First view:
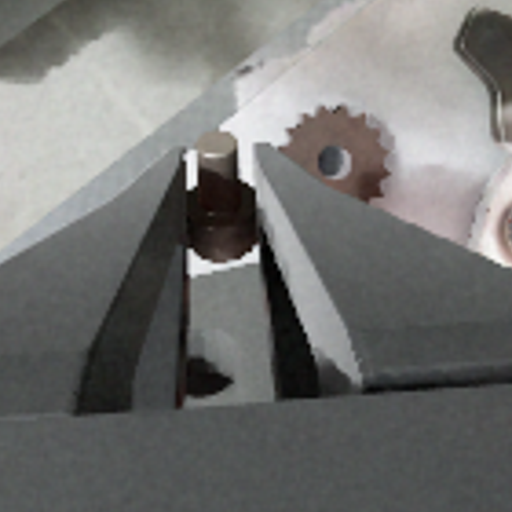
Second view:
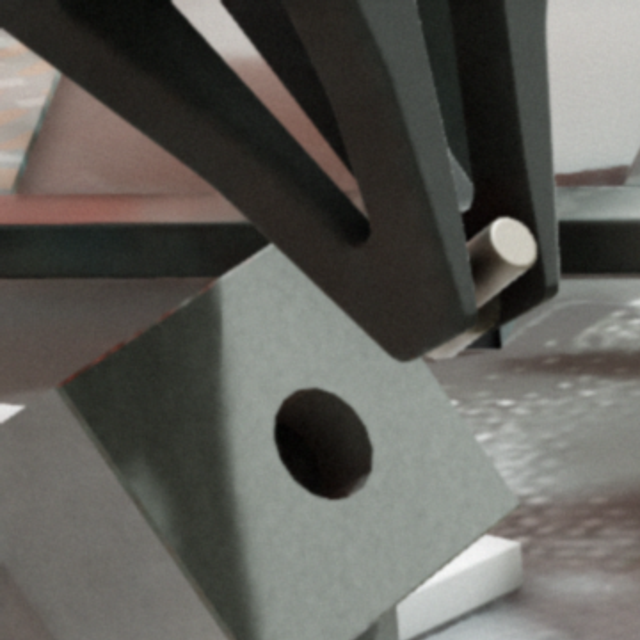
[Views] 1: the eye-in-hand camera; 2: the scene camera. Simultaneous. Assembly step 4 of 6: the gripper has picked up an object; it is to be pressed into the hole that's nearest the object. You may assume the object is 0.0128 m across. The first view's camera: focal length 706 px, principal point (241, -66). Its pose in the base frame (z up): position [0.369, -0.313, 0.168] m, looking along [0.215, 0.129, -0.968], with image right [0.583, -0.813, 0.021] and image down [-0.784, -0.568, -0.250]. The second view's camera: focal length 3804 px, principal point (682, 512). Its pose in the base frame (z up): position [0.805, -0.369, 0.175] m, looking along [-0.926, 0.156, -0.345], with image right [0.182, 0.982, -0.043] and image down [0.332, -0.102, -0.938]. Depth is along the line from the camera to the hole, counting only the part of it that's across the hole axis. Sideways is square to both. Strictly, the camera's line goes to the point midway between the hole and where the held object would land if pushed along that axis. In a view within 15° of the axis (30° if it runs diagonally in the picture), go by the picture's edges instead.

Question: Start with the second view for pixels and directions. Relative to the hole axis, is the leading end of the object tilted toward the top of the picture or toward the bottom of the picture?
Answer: Down

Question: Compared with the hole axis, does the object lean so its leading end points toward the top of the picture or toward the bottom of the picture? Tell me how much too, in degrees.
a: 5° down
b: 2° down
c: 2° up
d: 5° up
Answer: a

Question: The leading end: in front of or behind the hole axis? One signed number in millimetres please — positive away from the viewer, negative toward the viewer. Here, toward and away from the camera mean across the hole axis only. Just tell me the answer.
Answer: -5

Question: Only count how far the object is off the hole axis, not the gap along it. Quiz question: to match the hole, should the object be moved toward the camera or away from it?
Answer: Away from it

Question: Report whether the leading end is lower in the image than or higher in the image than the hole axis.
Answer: Higher
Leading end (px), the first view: (223, 235)
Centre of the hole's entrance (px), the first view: (202, 360)
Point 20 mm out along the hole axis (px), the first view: (195, 278)
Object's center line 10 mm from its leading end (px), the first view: (219, 189)
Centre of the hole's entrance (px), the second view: (323, 443)
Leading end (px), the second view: (425, 313)
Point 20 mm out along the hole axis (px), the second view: (411, 391)
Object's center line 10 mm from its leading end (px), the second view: (470, 277)
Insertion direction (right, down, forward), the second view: [-0.63, 0.33, 0.70]
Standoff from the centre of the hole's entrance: 35 mm
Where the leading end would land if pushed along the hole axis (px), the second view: (270, 409)
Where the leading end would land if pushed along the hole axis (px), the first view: (233, 389)
